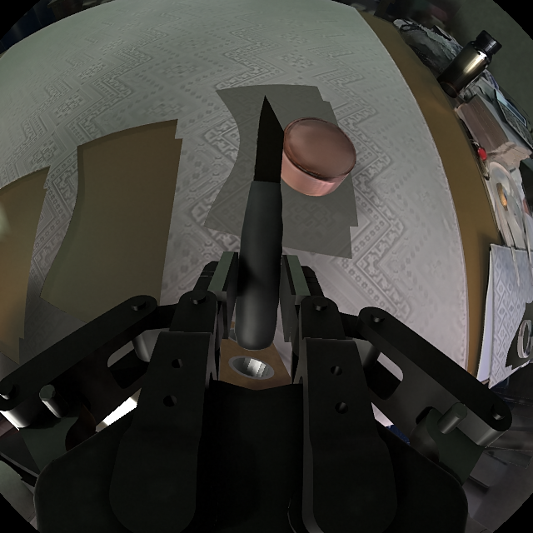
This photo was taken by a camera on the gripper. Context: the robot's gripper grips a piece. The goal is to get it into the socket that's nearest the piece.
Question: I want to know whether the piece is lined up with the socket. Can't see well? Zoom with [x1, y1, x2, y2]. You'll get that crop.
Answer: [110, 140, 370, 400]
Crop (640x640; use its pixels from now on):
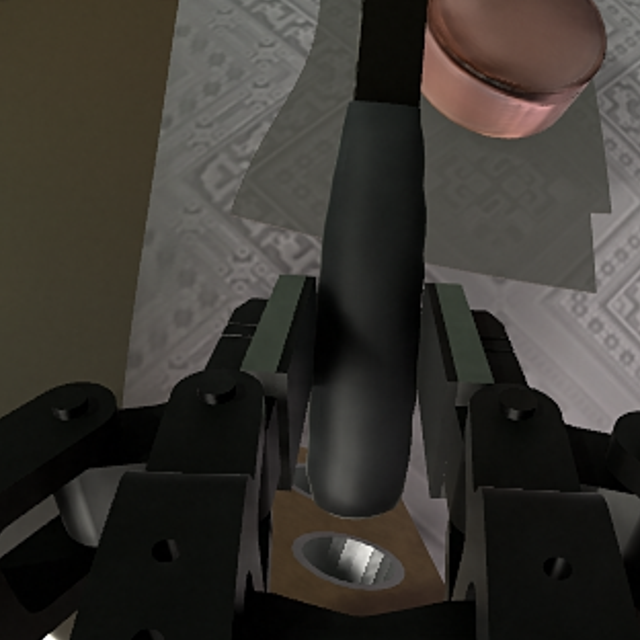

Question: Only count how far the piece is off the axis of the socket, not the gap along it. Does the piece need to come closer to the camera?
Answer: No.

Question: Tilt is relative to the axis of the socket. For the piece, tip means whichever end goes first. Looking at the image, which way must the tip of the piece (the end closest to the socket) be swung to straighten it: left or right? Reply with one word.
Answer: left

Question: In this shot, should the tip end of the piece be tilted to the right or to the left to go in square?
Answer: It should be tilted to the left.

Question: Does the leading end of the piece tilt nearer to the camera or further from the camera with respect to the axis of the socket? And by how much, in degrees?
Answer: 2 degrees further

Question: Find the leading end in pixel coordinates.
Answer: (353, 511)

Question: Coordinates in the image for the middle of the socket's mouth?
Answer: (349, 559)

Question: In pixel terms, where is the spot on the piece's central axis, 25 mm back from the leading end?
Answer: (362, 408)

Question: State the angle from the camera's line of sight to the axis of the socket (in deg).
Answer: 56

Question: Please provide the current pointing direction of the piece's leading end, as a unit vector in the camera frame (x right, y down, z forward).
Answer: [-0.10, 0.97, 0.21]

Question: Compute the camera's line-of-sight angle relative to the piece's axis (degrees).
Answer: 59

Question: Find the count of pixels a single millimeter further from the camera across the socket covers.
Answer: 2.3

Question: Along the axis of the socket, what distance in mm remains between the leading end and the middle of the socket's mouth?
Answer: 14.5 mm

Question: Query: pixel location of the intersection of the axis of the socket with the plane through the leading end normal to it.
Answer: (367, 510)

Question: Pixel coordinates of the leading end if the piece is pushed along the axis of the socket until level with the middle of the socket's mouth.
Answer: (335, 560)
